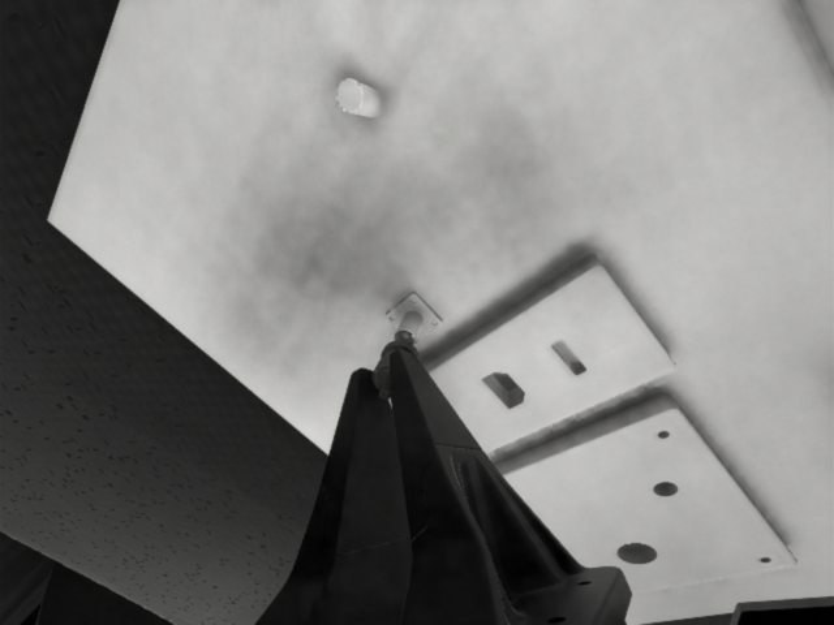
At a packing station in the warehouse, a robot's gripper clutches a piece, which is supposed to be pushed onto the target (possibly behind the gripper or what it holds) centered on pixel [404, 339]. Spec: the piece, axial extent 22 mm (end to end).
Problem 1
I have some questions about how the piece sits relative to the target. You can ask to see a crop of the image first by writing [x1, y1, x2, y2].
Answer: [340, 280, 480, 420]
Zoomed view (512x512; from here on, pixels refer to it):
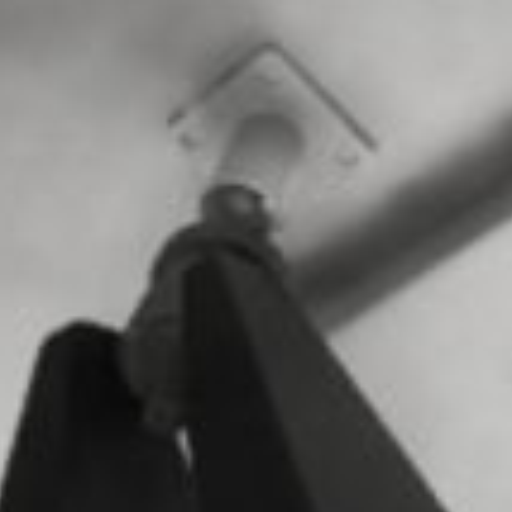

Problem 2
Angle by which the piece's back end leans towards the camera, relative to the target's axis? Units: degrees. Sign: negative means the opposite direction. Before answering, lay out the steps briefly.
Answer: If it were straight, the piece would be seen about 37° from end-on
It's seen about 37° from end-on
Its back end leans 37 - 37 = 0°
=> 0

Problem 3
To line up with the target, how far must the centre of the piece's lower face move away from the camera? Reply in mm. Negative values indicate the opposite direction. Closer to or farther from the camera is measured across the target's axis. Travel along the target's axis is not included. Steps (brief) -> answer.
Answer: Leading end at [226, 279], target at [237, 216]
Gap along the axis ≈ 0.9 mm
Pushed straight on, it lands at [228, 274]
Its miss has a component of 56.9 px farther from the camera
Scale that way ≈ 8.0 px/mm
Offset = 56.9 / 8.0 = 7.1 mm
=> -7.1

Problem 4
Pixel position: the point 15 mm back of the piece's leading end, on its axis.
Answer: [186, 370]

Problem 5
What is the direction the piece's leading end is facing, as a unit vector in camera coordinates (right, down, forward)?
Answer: [0.20, -0.44, 0.88]

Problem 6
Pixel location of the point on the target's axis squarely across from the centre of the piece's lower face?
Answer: [235, 221]

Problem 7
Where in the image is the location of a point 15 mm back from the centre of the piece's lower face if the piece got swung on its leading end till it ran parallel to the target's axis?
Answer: [188, 372]

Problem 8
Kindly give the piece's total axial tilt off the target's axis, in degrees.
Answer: 1
